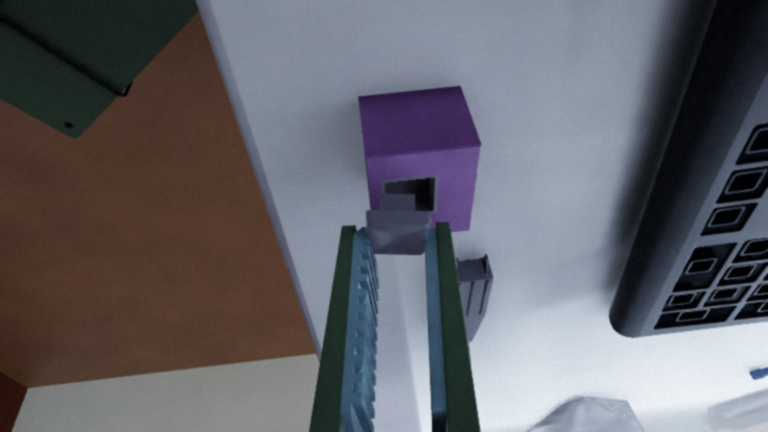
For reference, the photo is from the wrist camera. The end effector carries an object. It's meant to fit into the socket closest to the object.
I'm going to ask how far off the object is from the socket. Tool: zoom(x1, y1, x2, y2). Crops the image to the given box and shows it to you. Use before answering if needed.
zoom(340, 130, 500, 290)
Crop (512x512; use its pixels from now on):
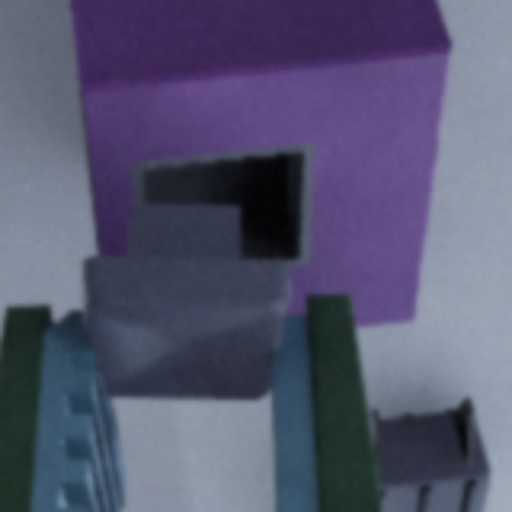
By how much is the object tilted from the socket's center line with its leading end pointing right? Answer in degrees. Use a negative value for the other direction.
8
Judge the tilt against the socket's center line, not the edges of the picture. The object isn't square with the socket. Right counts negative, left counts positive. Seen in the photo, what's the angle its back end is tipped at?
8°
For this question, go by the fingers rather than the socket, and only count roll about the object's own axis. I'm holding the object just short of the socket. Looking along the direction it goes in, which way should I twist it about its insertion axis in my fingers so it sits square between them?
Counterclockwise
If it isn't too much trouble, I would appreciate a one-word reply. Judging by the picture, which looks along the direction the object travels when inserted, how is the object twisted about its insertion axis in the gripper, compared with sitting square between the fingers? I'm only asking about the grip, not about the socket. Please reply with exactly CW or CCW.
CW
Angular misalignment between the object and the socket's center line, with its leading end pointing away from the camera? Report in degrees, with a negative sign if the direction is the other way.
-9
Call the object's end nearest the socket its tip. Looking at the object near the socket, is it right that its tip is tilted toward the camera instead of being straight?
Yes
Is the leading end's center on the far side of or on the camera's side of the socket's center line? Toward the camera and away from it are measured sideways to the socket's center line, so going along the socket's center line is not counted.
camera's side
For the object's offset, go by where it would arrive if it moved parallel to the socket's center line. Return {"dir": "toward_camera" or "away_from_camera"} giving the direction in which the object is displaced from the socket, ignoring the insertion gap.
{"dir": "toward_camera"}
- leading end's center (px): [182, 234]
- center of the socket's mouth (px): [224, 215]
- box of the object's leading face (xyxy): [128, 203, 240, 263]
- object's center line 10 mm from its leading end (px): [183, 341]
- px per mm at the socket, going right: 11.5
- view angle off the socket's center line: 48°
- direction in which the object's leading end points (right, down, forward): [0.01, -0.86, 0.52]
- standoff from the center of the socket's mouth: 6 mm
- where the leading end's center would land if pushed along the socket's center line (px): [174, 186]
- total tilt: 12°
